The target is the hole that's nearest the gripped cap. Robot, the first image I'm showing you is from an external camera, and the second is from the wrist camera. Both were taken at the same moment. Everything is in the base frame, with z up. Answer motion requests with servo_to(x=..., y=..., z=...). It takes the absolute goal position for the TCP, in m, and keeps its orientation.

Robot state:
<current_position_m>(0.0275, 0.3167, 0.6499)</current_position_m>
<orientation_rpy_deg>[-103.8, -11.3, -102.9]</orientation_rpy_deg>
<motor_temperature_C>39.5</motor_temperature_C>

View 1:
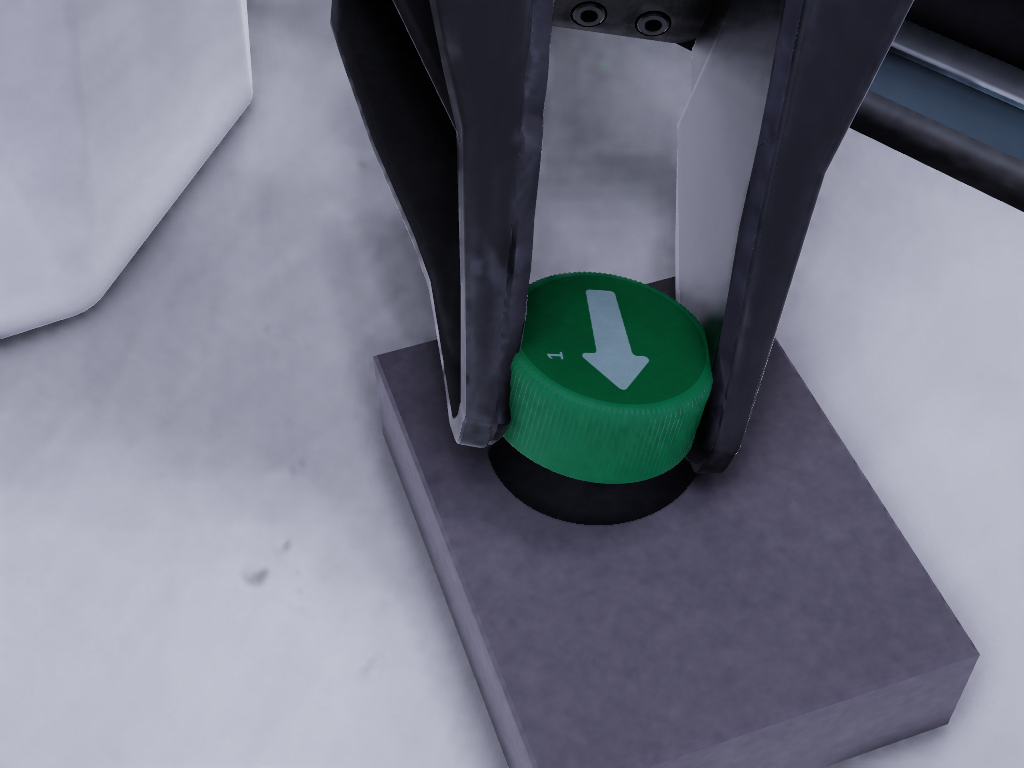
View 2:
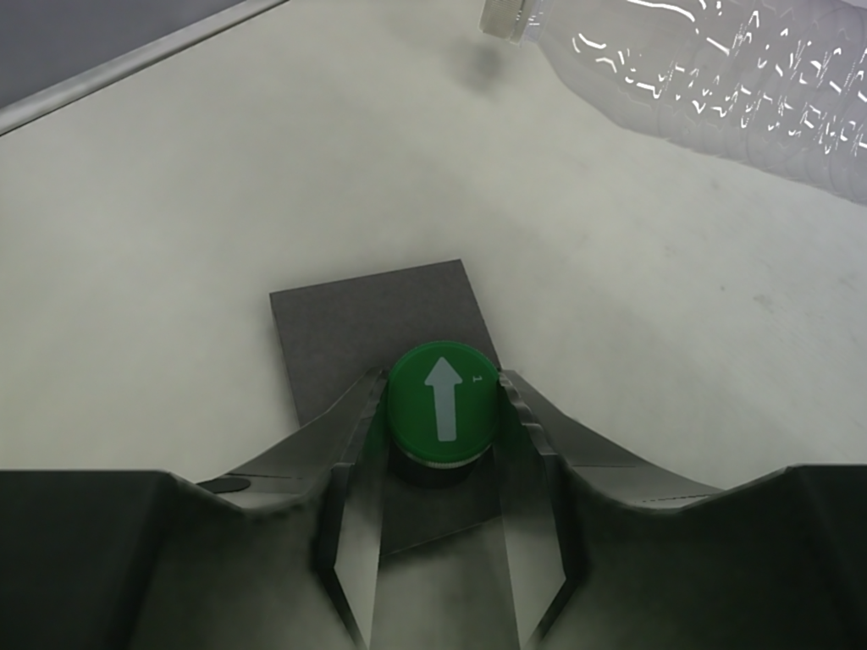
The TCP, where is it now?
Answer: (0.0275, 0.3167, 0.6499)

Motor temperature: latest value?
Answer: 39.5 C

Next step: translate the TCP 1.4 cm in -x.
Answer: servo_to(x=0.0135, y=0.3167, z=0.6499)
